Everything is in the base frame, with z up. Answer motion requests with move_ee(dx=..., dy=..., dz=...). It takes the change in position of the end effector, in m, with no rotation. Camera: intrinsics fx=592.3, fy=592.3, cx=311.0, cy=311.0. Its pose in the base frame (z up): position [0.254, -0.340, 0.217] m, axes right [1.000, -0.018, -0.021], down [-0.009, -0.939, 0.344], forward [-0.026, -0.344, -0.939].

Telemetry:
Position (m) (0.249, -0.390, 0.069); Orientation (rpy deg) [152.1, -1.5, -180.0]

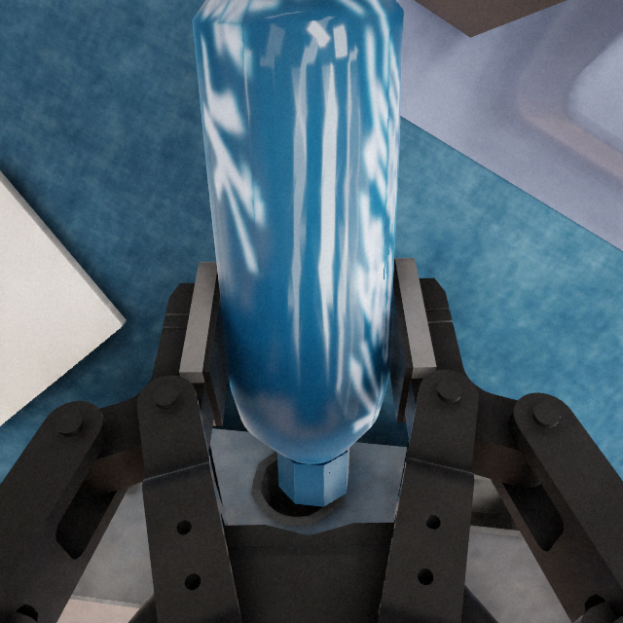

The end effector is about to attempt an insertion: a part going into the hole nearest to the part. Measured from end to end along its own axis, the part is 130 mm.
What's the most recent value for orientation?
[152.1, -1.5, -180.0]

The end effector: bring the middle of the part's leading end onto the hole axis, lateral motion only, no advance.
move_ee(dx=-0.005, dy=0.000, dz=0.000)
